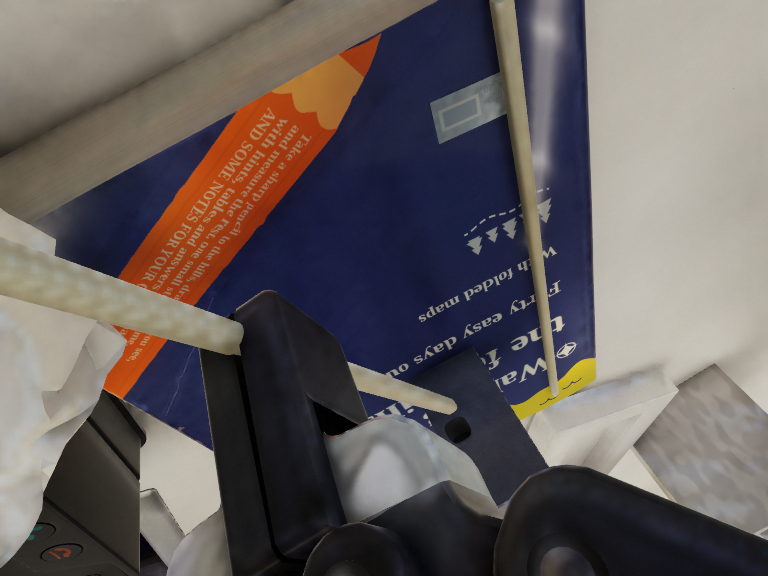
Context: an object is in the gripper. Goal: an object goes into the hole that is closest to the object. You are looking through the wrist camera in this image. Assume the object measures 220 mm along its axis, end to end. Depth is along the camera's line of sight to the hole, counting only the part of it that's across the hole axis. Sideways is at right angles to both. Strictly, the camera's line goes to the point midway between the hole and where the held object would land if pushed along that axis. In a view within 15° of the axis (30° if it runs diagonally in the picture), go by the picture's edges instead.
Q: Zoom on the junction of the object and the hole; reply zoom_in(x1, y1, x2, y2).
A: zoom_in(410, 350, 520, 460)
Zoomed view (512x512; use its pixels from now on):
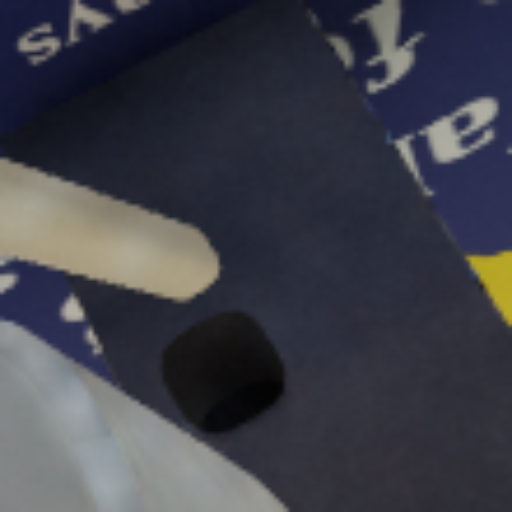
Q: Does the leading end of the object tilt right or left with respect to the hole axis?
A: Right
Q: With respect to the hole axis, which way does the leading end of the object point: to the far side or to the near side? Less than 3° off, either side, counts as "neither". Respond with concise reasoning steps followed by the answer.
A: Leading end at (185, 263)
30 mm back along its center line: (81, 230)
If it were straight, that would be at (94, 91)
The difference has a component of 104.5 px to the near side
At about 12.56 px/mm, that's 104.5 / 12.56 = 8.3 mm
Its tail end leans asin(8.3 / 30) = 16° that way, so its leading end points to the far side
Answer: Far side
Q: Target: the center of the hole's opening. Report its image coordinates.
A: (222, 371)
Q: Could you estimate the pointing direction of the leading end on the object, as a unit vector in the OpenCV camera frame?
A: [0.36, 0.29, 0.89]
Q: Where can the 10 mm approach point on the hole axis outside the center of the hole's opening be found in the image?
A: (198, 326)
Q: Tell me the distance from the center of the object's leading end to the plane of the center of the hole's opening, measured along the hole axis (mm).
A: 20.2 mm
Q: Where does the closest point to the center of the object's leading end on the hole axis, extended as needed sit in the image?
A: (172, 278)
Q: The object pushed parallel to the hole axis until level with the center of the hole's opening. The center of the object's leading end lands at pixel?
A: (234, 357)
